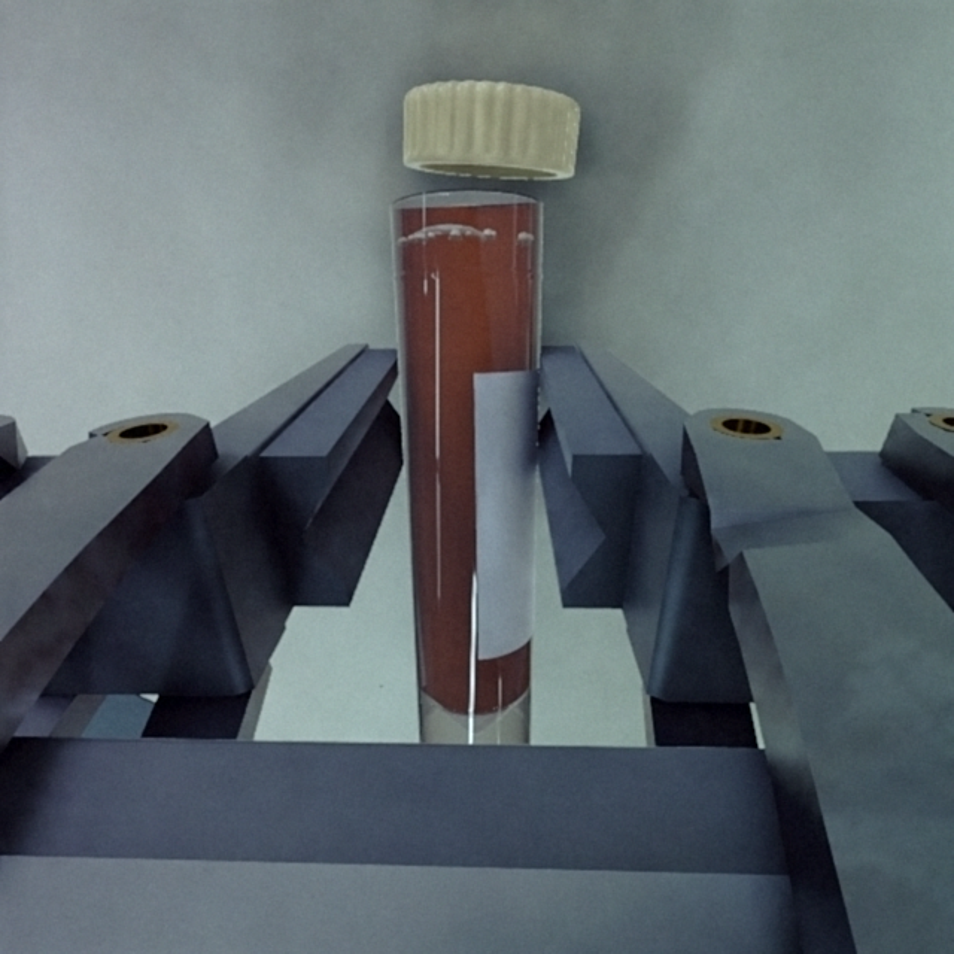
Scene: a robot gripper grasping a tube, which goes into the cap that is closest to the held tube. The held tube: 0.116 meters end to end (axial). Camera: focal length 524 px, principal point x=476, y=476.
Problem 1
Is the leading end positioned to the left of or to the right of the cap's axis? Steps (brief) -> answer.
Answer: Leading end at x=466, y=207, cap at x=488, y=170
Gap along the axis ≈ 7.2 mm
Pushed straight in, it lands at x=468, y=160
Its miss has a component of 20.2 px to the left
Scale that way ≈ 5.28 px/mm
Offset = 20.2 / 5.28 = 3.8 mm
=> left
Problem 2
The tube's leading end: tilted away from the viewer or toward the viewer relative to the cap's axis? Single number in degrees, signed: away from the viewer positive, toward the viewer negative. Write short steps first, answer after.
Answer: If it were straight, the tube would be seen about 89° from end-on
It's seen about 79° from end-on
Its rear end leans 89 - 79 = 10° toward the viewer, so its leading end points away from the viewer
=> 10
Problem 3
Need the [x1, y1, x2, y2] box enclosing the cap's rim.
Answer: [419, 162, 557, 177]
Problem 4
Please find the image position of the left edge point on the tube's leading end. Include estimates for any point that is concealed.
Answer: x=390, y=208
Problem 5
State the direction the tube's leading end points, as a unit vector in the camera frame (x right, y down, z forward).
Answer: [-0.01, -0.96, -0.27]
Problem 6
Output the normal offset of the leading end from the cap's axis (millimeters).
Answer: 17.2 mm
